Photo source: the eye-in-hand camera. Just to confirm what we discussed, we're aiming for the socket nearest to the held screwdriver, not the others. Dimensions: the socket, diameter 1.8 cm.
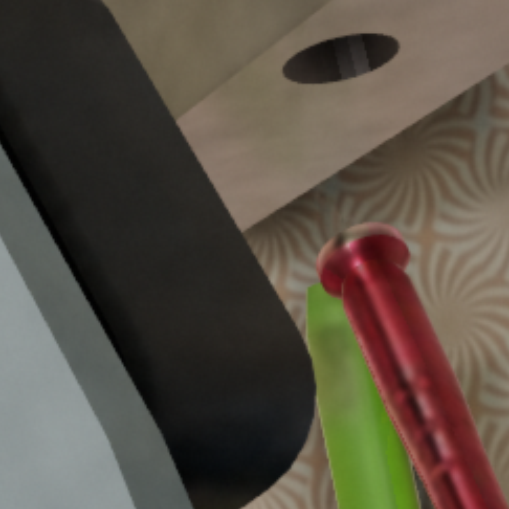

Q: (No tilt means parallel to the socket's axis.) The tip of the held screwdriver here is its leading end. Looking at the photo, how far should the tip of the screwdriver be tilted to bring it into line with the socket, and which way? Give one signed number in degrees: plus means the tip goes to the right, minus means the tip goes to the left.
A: 8°

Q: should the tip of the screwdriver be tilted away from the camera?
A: no

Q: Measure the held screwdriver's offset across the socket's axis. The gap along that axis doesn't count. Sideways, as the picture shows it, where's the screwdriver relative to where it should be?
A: Too far left

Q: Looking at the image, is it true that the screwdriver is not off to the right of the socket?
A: Yes

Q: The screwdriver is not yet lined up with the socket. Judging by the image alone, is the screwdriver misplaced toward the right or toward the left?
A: Toward the left

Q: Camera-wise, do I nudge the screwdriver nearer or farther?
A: farther

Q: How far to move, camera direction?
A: 1.7 mm away from the camera.

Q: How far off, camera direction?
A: 1.7 mm too close to the camera.
